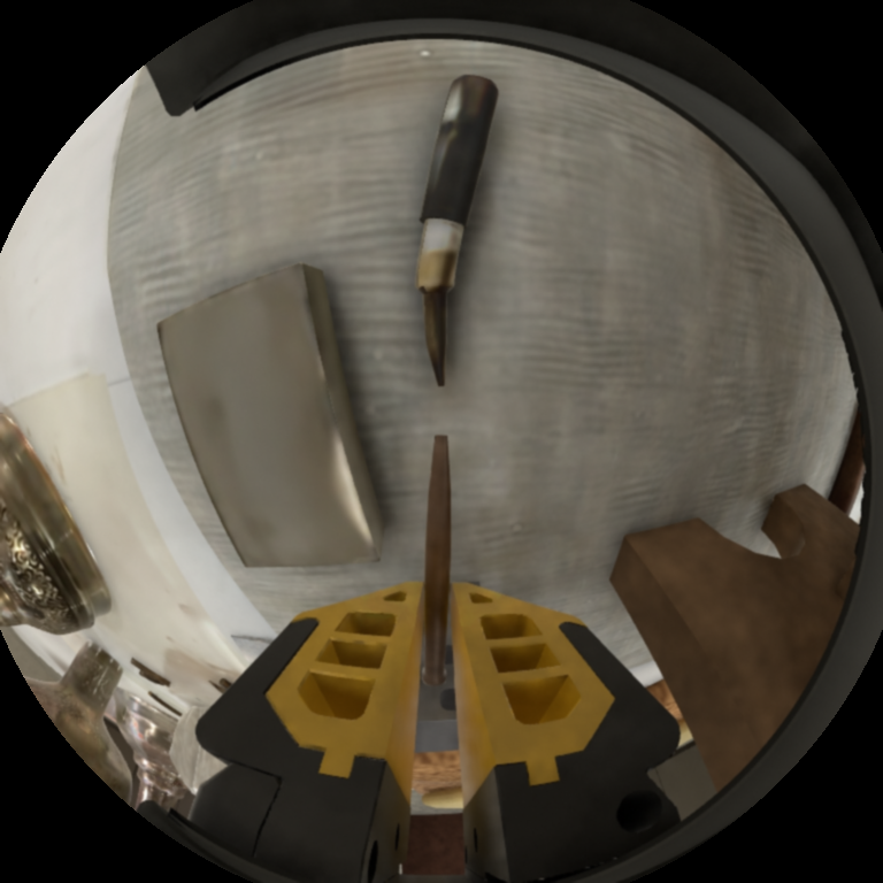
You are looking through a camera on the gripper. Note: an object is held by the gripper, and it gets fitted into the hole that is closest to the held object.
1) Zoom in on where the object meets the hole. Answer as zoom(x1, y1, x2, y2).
zoom(370, 610, 490, 730)
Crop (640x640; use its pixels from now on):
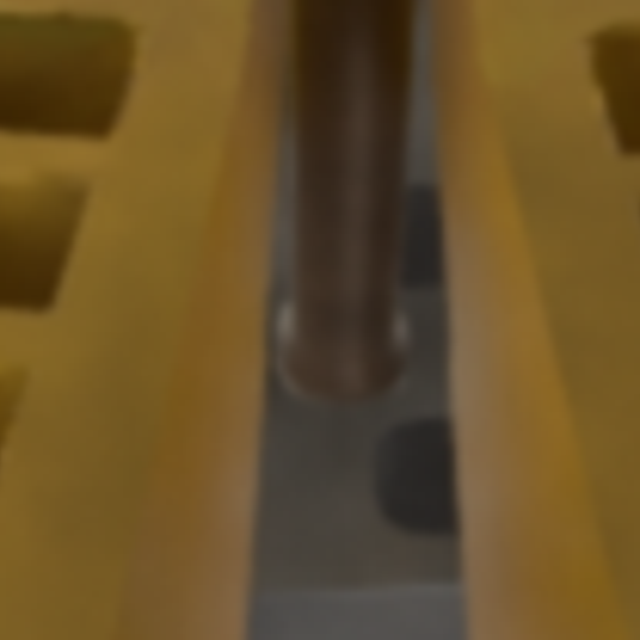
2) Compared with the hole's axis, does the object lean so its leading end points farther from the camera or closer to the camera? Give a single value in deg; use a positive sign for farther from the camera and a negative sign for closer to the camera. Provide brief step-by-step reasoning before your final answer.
Leading end at (342, 362)
30 mm back along its center line: (351, 58)
If it were straight, that would be at (345, 121)
The difference has a component of 66.6 px farther from the camera
At about 14.66 px/mm, that's 66.6 / 14.66 = 4.5 mm
Its rear end leans asin(4.5 / 30) = 9° that way, so its leading end points closer to the camera
Answer: -9
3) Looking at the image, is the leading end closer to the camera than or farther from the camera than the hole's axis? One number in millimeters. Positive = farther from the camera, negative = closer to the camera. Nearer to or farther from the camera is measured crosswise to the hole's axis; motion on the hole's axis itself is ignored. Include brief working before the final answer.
Leading end at (342, 362), hole at (442, 475)
Gap along the axis ≈ 20.4 mm
Pushed straight in, it lands at (341, 474)
Its miss has a component of 5.4 px closer to the camera
Scale that way ≈ 11.5 px/mm
Offset = 5.4 / 11.5 = 0.5 mm
Answer: -0.5
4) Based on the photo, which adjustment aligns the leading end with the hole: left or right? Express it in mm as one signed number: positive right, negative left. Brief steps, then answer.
Leading end at (342, 362), hole at (442, 475)
Gap along the axis ≈ 20.4 mm
Pushed straight in, it lands at (341, 474)
Its miss has a component of 101.3 px left
Scale that way ≈ 13.8 px/mm
Offset = 101.3 / 13.8 = 7.3 mm
Answer: +7.3
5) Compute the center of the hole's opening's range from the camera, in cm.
14.2 cm
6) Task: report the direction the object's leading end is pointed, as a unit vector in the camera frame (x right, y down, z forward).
[-0.03, 0.97, 0.24]
